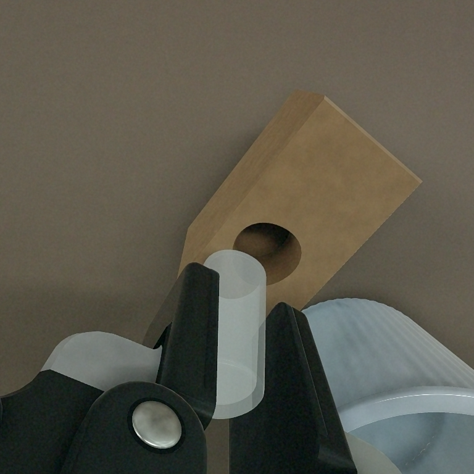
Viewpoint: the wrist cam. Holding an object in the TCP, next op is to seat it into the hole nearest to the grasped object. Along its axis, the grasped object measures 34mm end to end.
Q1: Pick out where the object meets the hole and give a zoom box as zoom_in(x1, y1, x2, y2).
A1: zoom_in(100, 170, 360, 430)
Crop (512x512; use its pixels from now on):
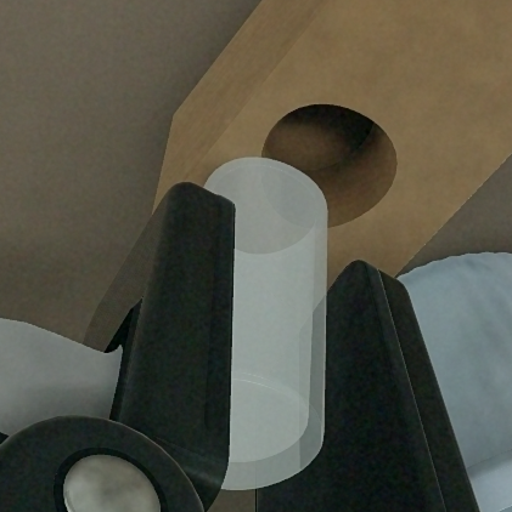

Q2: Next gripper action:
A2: Swing the object's back end 6 degrees right and 6 degrees closer to the camera, pivoting on its leading end. Move the object 9 mm right and 2 mm closer to the camera. Then guide it straight in.

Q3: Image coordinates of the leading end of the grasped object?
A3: (261,210)

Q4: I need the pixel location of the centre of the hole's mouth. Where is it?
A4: (326,168)

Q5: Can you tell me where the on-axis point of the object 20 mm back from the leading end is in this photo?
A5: (249,322)

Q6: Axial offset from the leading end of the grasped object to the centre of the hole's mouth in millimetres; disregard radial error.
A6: 4 mm

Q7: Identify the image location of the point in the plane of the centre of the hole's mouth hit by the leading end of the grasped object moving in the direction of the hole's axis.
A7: (261,194)

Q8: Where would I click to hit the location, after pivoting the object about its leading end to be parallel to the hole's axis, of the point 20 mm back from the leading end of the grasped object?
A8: (267,304)
